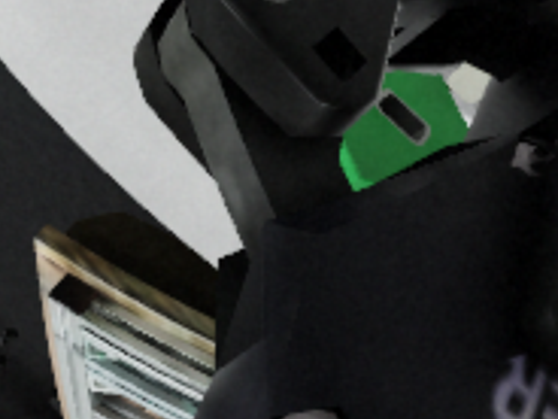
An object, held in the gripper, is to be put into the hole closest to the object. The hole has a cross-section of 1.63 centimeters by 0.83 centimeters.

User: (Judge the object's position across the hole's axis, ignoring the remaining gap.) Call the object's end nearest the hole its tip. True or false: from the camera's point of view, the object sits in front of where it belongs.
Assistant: False
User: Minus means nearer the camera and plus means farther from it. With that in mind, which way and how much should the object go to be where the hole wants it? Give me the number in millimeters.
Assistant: -5 mm
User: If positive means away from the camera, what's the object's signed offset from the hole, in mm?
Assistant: +5 mm
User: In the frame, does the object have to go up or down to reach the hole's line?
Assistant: It has to go up in the frame.
